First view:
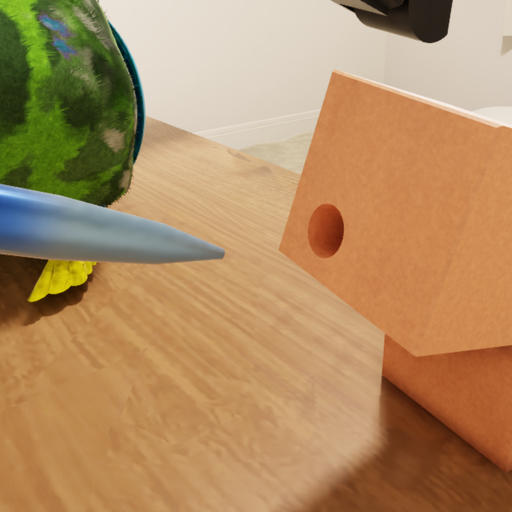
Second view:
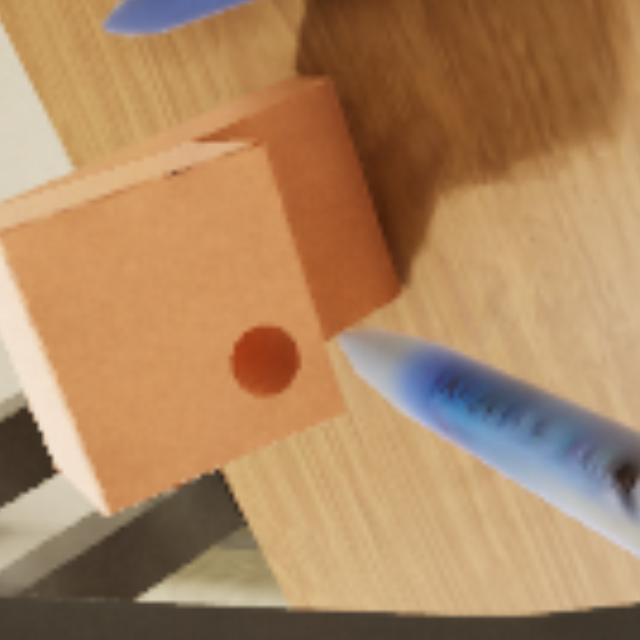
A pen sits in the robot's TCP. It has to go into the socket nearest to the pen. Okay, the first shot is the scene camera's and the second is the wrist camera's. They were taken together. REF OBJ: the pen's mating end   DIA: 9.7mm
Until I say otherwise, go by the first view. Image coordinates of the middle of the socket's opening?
[325, 230]
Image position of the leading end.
[221, 253]
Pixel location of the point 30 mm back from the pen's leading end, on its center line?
[54, 227]
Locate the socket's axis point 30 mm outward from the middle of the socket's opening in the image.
[205, 222]
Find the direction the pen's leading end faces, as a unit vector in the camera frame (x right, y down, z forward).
[0.73, 0.17, 0.67]
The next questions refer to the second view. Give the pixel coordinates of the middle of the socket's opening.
[265, 361]
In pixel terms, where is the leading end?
[344, 337]
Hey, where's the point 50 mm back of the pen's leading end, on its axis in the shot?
[492, 415]
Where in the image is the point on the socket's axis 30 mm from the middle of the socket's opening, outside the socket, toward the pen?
[339, 389]
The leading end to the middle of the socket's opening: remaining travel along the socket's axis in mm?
29.0 mm
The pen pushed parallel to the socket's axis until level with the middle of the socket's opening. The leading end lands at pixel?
[272, 316]
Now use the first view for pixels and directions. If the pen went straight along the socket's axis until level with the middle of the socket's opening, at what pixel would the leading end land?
[338, 257]
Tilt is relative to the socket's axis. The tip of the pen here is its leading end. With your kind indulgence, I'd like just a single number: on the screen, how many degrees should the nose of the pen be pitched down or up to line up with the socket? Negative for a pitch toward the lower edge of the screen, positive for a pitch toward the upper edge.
+6°
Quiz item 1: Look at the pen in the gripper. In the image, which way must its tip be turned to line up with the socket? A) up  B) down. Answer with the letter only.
A
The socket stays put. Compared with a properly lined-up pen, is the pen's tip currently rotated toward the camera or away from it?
The tip is rotated 2° away from the camera.
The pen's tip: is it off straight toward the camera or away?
Away, by 2°.
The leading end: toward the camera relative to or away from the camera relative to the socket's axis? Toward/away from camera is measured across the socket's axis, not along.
toward
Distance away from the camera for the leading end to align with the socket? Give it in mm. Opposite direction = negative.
4.9
